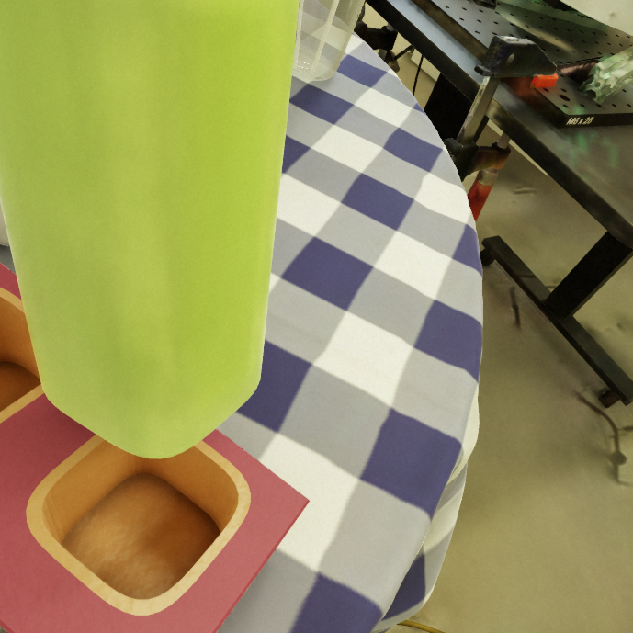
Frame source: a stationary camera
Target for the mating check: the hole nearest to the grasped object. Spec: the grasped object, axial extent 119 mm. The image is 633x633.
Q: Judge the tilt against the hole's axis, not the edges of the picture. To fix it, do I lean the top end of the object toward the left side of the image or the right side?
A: Right side

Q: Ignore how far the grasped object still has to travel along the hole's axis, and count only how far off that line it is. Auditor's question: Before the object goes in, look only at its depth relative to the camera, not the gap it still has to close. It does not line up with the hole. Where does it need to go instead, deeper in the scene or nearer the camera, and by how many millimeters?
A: Nearer the camera, 15.7 mm

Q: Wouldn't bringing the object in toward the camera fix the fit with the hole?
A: Yes

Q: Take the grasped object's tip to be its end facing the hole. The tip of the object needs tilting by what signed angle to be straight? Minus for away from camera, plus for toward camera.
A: -15°

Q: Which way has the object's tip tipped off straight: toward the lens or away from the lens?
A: Toward the lens, by 15°.

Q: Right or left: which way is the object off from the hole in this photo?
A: It's off to the right.

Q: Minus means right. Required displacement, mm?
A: 1.2 mm
